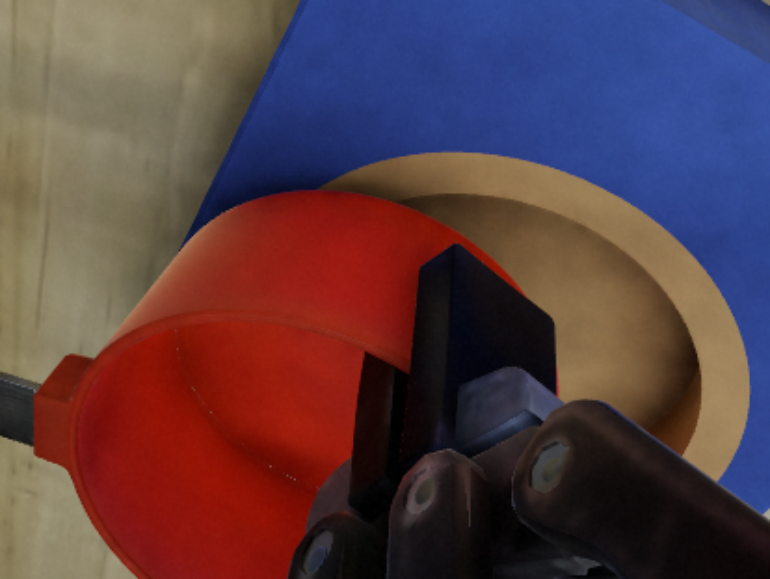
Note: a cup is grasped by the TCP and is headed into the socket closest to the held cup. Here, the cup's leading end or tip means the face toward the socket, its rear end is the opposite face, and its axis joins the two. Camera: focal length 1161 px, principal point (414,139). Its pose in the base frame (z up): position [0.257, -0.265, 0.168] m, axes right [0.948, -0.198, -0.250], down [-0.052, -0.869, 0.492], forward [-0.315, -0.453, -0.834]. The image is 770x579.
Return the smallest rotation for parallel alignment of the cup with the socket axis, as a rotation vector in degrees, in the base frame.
[0, -1, 0]
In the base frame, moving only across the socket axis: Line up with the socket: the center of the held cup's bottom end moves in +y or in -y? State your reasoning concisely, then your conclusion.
Move right ≈ 21.5 mm, along [0.89, -0.46, 0.00]
Move away from the camera ≈ -4.0 mm, along [-0.46, -0.89, 0.00]
y: 21.5 × -0.46 + -4.0 × -0.89 = -6.3 mm
Answer: -y
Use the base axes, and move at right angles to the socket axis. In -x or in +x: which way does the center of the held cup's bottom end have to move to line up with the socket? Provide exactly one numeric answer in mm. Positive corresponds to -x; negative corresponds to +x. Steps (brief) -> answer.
Move right ≈ 21.5 mm, along [0.89, -0.46, 0.00]
Move away from the camera ≈ -4.0 mm, along [-0.46, -0.89, 0.00]
x: 21.5 × 0.89 + -4.0 × -0.46 = 21.0 mm
Answer: -21.0
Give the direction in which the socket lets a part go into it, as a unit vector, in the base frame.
[0.00, 0.00, -1.00]
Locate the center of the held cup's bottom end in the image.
(357,355)
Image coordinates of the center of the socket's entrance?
(484,372)
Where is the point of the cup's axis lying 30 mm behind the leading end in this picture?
(302,485)
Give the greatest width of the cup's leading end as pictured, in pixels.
401 px
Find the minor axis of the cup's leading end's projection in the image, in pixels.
296 px
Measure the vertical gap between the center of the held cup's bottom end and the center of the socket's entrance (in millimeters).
3.4 mm
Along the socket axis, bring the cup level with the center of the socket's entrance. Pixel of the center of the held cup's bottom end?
(363,343)
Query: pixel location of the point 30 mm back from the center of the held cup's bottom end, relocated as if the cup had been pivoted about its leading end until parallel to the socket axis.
(299,484)
